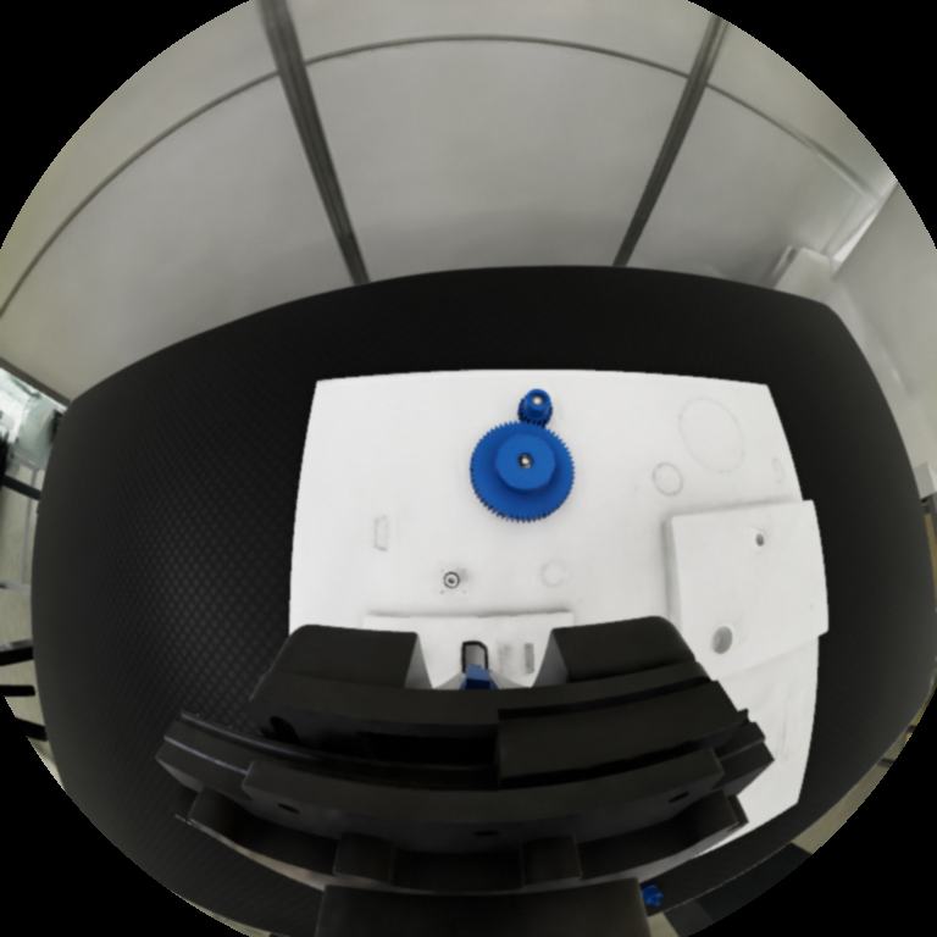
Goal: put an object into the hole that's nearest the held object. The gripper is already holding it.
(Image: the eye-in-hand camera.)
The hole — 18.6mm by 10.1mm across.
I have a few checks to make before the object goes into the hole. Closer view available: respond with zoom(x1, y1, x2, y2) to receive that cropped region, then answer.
zoom(410, 610, 540, 740)
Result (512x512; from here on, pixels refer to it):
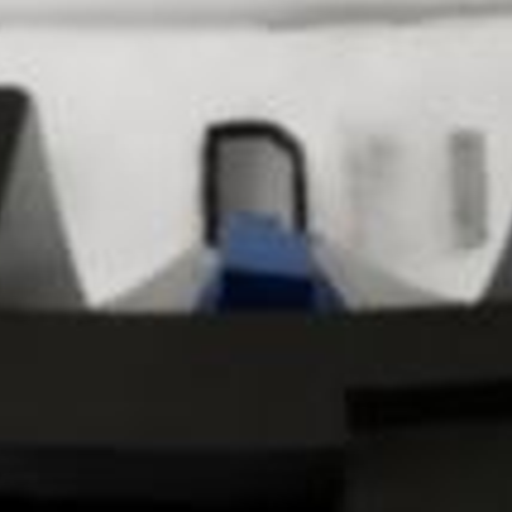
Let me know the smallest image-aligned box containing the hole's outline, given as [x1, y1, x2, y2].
[218, 137, 294, 266]
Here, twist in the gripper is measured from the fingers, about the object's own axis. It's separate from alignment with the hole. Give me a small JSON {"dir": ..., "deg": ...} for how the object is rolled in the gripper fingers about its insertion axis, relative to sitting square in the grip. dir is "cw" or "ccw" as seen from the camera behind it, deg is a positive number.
{"dir": "cw", "deg": 8}
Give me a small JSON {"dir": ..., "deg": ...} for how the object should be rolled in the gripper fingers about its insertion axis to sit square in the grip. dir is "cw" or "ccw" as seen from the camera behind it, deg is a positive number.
{"dir": "ccw", "deg": 8}
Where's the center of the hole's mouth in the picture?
(256, 202)
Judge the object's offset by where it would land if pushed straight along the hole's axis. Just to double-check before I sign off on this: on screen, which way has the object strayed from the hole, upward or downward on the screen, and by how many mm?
Downward, 7 mm
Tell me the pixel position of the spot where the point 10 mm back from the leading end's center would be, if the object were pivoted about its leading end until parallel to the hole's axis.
(260, 296)
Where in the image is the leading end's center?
(260, 277)
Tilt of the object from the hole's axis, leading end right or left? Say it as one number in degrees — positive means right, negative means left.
-1
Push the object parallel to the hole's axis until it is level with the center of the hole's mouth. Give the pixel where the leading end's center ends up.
(260, 249)
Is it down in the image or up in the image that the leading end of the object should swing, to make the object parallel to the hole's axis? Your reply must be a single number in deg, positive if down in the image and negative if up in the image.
+8
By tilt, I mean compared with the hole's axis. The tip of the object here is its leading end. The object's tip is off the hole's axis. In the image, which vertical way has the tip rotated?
Up
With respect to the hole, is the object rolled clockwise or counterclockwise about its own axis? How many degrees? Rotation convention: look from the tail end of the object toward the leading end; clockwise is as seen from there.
9° clockwise
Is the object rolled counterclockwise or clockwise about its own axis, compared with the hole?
clockwise
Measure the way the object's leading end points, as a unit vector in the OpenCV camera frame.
[0.01, 0.22, 0.98]
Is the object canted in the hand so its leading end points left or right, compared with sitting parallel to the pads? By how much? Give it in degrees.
0°
